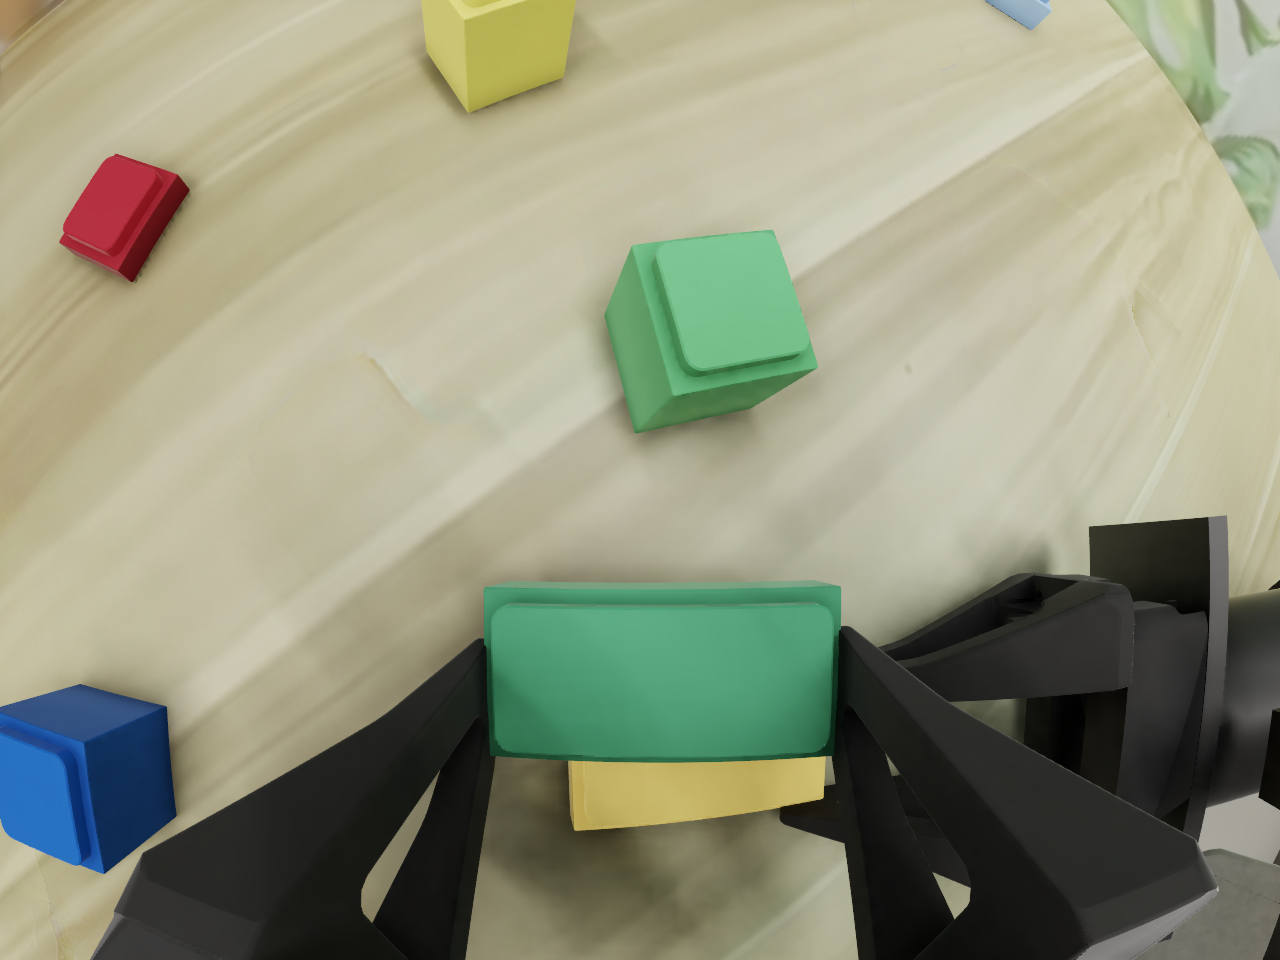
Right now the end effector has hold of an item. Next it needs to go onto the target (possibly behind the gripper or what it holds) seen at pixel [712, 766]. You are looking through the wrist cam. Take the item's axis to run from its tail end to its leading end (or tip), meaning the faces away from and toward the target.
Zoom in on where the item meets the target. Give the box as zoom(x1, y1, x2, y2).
zoom(240, 320, 880, 960)
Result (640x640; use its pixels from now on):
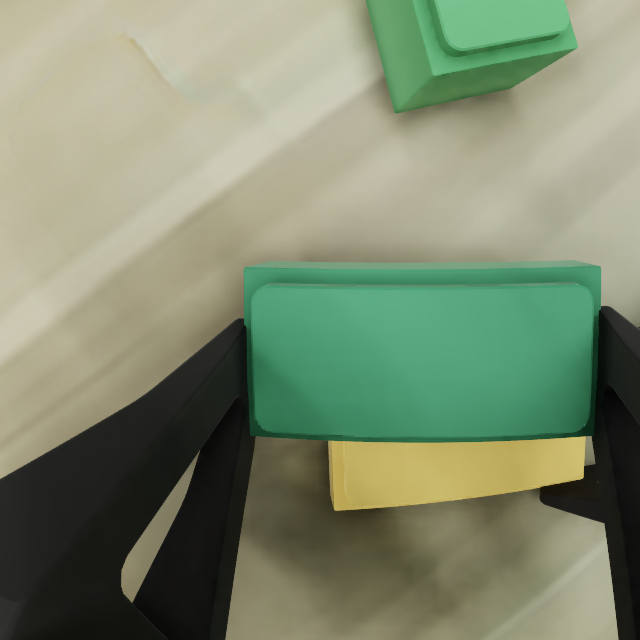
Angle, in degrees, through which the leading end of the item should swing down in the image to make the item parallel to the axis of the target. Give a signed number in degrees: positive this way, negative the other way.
0.7
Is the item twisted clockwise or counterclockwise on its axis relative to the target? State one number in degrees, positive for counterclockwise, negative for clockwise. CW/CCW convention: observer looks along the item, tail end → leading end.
-0.5
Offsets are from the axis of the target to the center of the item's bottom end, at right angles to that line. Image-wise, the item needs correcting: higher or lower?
Lower
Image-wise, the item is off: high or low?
High
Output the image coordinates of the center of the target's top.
(472,446)
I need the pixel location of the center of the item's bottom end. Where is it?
(422,339)
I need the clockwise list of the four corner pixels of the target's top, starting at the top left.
(342,399), (588,378), (584,479), (346,510)
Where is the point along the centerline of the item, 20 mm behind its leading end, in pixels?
(422,360)
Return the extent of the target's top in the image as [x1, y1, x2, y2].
[342, 378, 588, 510]
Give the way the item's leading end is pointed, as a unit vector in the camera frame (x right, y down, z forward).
[0.04, 0.10, 0.99]
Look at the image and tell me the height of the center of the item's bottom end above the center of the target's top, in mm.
8.4 mm
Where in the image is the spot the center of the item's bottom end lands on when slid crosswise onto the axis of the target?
(484,458)
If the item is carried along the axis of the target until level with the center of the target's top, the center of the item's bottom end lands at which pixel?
(413,332)
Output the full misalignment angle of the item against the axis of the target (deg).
13.4°
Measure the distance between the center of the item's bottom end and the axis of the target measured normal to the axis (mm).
31.1 mm
